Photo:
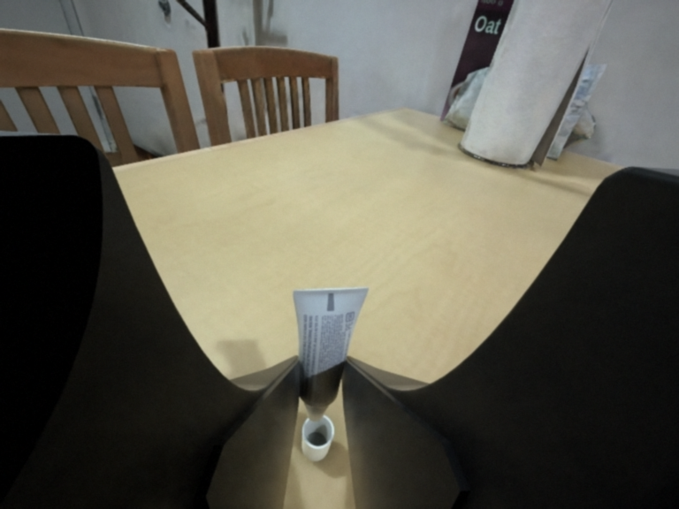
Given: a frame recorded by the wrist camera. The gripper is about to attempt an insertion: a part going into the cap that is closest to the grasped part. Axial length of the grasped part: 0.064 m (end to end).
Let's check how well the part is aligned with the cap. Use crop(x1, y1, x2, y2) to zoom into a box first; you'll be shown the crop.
crop(250, 330, 400, 480)
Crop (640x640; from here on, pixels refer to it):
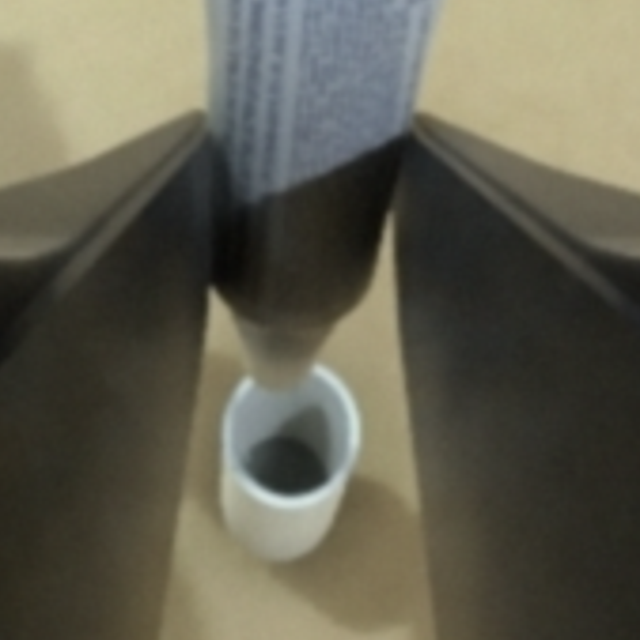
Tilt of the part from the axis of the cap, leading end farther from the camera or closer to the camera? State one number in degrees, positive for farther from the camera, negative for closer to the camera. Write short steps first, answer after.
Leading end at (278,362)
30 mm back along its center line: (307,146)
If it were straight, that would be at (307,202)
The difference has a component of 57.3 px farther from the camera
At about 10.83 px/mm, that's 57.3 / 10.83 = 5.3 mm
Its rear end leans asin(5.3 / 30) = 10° that way, so its leading end points closer to the camera
Final answer: -10
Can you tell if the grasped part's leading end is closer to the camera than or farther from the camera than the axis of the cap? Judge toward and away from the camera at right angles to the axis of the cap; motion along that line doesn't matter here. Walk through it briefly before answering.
Leading end at (278,362), cap at (291,429)
Gap along the axis ≈ 20.6 mm
Pushed straight in, it lands at (262,447)
Its miss has a component of 23.8 px closer to the camera
Scale that way ≈ 10.04 px/mm
Offset = 23.8 / 10.04 = 2.4 mm
Final answer: closer
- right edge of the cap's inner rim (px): (349,442)
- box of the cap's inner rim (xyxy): [233, 368, 349, 495]
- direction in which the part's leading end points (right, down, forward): [-0.12, 0.88, 0.46]
